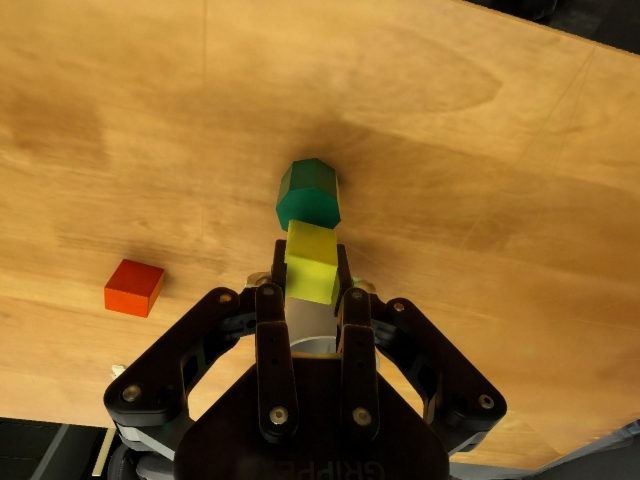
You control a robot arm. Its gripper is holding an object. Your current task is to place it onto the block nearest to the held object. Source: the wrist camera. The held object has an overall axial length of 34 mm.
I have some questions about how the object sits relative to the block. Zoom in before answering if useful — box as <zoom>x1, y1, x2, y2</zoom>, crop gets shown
<zoom>240, 130, 410, 300</zoom>
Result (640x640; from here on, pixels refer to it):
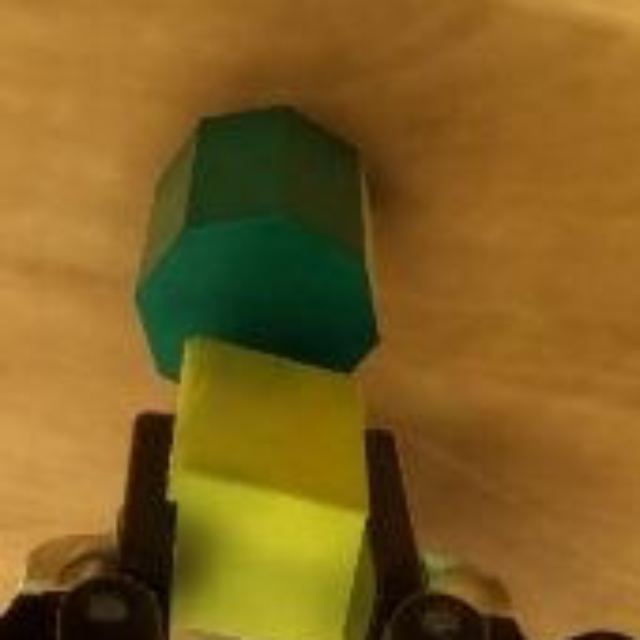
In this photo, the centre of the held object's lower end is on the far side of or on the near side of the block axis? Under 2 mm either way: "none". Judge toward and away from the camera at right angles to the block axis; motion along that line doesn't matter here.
Far side
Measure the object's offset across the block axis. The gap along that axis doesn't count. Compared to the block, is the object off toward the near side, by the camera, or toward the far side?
Toward the far side, 14.4 mm.
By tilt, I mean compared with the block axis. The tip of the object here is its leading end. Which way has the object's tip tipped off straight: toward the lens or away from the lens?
Away from the lens, by 4°.
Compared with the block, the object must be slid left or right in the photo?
Left
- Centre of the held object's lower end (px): (266, 426)
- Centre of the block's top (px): (258, 321)
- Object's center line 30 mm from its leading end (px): (264, 551)
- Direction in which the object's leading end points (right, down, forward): [-0.01, -0.59, 0.81]
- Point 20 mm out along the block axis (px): (253, 400)
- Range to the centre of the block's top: 20.0 cm
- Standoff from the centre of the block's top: 8.8 mm
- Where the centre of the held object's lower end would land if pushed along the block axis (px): (268, 392)
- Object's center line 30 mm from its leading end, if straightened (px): (260, 561)
